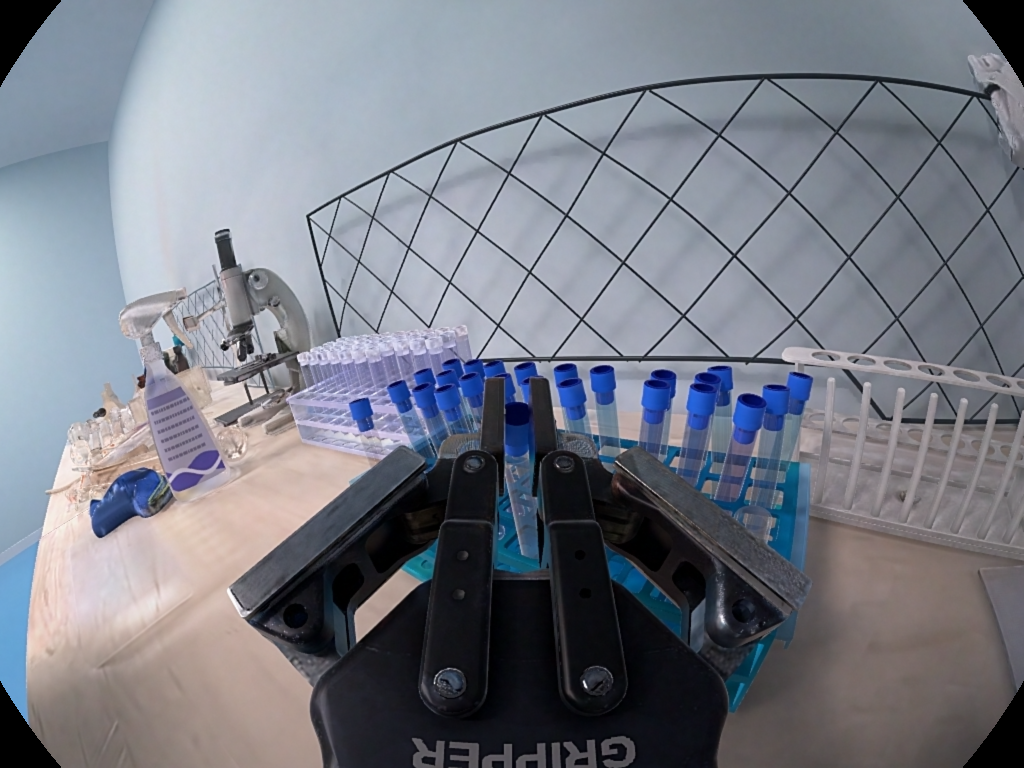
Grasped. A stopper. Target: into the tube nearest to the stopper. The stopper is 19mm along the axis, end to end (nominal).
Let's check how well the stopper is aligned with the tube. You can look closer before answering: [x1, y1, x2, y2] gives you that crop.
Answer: [460, 380, 560, 480]
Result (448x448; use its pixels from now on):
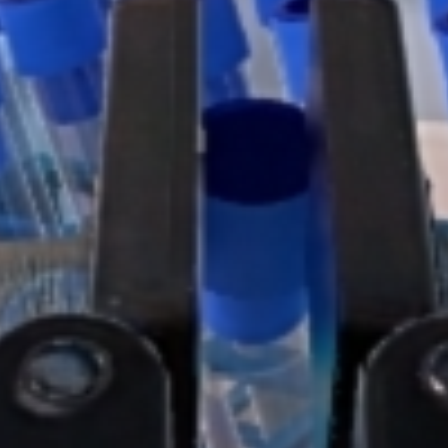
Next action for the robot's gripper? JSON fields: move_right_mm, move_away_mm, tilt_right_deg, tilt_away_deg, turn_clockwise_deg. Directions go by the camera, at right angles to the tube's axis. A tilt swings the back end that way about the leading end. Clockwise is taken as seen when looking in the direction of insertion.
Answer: {"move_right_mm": -0.5, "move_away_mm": 0.4, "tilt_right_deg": -7, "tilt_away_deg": 20, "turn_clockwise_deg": 0}
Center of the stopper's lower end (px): [252, 308]
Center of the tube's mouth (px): [253, 345]
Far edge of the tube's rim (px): [248, 319]
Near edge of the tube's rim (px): [258, 373]
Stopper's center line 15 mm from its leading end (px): [252, 183]
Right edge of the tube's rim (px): [309, 335]
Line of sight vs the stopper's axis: 43.1°
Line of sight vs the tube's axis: 61.1°
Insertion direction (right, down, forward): [0.16, 0.93, 0.32]
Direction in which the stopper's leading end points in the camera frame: [0.00, 0.79, 0.61]
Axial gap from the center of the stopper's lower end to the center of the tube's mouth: 3.9 mm
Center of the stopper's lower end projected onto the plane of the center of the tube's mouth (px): [259, 346]
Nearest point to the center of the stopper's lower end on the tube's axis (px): [246, 307]
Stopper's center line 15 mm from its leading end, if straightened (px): [223, 153]
